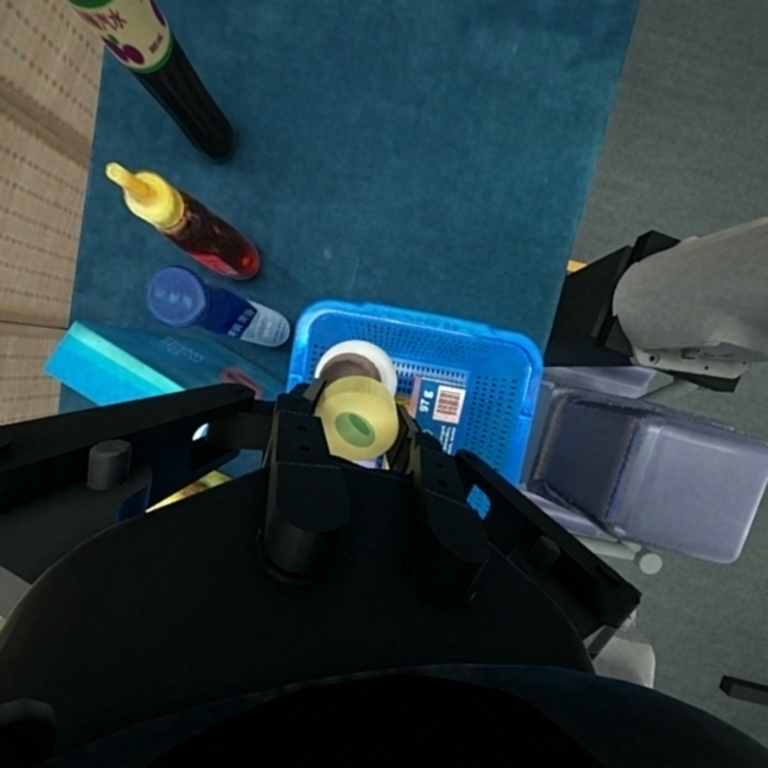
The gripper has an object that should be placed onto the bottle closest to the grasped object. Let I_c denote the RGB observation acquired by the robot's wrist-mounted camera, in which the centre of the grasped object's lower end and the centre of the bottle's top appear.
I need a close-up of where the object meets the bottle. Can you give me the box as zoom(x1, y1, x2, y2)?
zoom(270, 290, 440, 460)
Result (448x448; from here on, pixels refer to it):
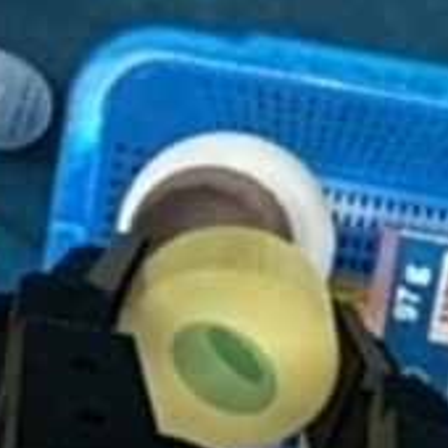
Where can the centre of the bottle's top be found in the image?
(200, 254)
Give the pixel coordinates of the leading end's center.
(231, 314)
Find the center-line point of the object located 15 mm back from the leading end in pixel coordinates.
(226, 359)
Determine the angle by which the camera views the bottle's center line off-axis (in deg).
10.2°
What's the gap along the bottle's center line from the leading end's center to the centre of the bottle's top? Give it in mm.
Unclear when looking along the axis: probably 11 to 27 mm. A side view would settle it.
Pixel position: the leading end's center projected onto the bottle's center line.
(187, 260)
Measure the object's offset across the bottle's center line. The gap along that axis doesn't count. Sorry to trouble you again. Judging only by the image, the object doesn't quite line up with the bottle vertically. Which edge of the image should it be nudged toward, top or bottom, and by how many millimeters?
Top, 10.7 mm
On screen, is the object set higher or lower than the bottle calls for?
lower
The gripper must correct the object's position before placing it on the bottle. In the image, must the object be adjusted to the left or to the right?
To the left
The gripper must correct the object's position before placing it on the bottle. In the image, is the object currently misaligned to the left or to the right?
To the right
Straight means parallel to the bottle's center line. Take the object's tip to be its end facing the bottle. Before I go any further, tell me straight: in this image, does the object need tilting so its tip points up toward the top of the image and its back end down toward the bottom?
No
